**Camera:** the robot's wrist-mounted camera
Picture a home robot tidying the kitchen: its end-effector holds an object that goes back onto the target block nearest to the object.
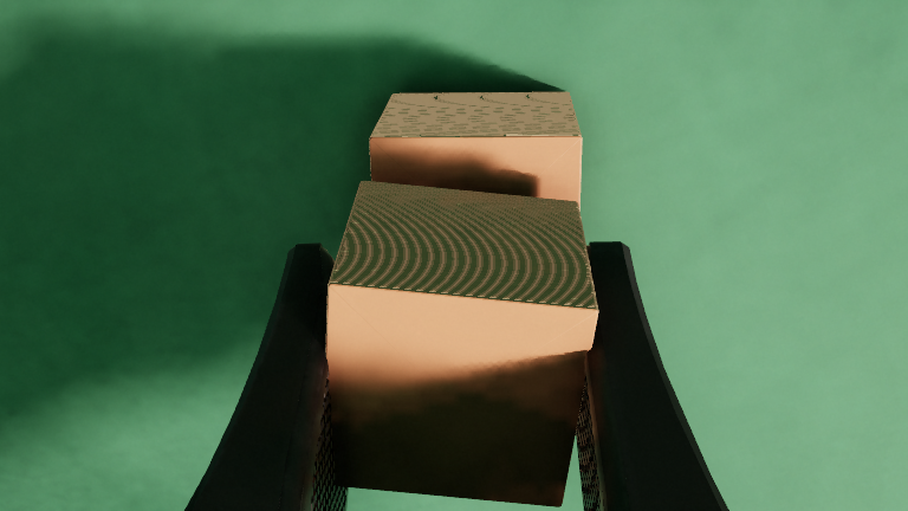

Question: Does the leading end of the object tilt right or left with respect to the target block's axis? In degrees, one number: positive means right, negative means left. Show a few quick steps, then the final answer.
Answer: Leading end at (459,281)
20 mm back along its center line: (454,358)
If it were straight, that would be at (452,345)
The difference has a component of 3.8 px right
At about 7.84 px/mm, that's 3.8 / 7.84 = 0.5 mm
Its tail end leans asin(0.5 / 20) = 1° that way, so its leading end points left
=> -1

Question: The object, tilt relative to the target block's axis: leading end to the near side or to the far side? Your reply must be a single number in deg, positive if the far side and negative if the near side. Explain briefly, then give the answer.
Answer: If it were straight, the object would be seen about 24° from end-on
It's seen about 29° from end-on
Its tail end leans 29 - 24 = 5° to the far side, so its leading end points to the near side
=> -5

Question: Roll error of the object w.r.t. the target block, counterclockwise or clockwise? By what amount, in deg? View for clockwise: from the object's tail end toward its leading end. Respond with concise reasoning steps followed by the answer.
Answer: Across its leading end, its midline runs from (355,271) to (563,291)
Matched to the target block, that would run from (356,282) to (564,281)
So it's rolled about 7° clockwise
=> clockwise, 7°

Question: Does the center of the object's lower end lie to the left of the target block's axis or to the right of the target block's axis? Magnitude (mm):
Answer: left, 1.6 mm

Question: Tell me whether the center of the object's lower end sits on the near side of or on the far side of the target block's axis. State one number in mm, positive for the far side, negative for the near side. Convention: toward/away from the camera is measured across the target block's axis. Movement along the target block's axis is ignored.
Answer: 6.0

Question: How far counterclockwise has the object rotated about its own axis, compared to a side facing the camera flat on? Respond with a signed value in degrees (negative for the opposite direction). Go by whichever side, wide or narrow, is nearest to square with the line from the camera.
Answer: -2
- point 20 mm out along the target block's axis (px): (471,288)
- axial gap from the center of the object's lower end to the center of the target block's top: 4.6 mm
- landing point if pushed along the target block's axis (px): (461,269)
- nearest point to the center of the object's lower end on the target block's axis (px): (475,244)
